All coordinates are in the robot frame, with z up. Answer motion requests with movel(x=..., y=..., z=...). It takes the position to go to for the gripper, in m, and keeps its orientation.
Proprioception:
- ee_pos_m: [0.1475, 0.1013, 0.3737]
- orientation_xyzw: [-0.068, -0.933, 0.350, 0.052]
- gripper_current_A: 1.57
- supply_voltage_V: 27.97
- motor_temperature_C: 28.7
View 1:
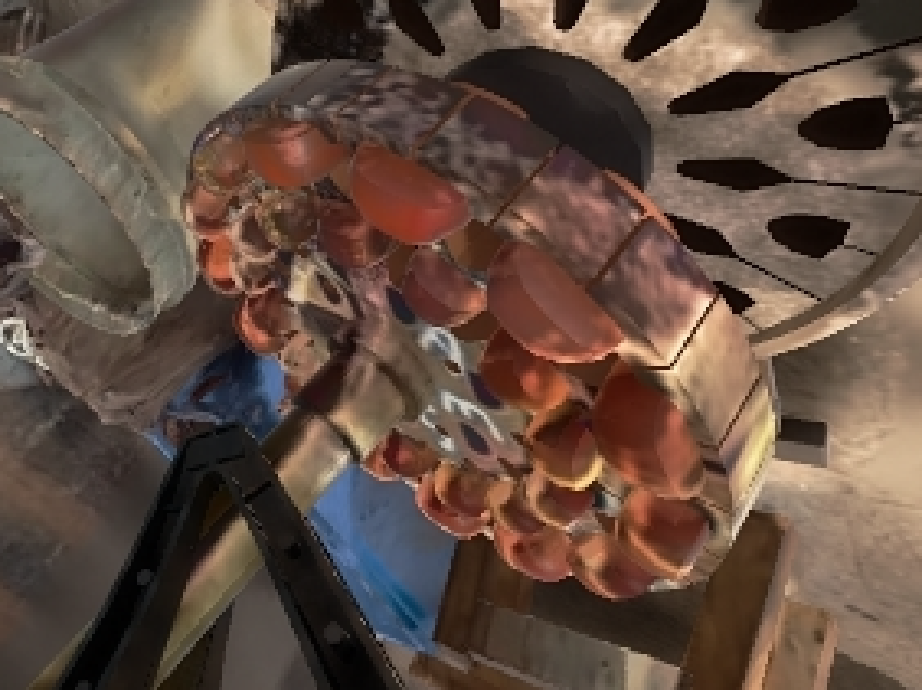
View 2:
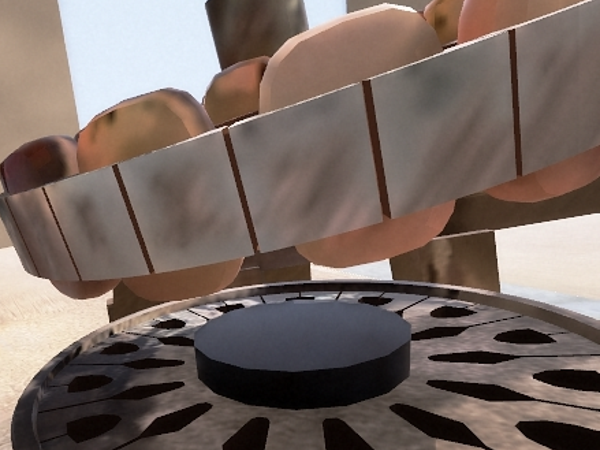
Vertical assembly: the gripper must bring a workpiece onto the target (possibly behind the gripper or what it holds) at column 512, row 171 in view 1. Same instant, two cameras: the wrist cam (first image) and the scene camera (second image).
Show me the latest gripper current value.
1.57 A
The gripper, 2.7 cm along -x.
movel(x=0.1205, y=0.1013, z=0.3737)
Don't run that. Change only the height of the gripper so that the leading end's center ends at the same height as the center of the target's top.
movel(x=0.1475, y=0.1013, z=0.3343)
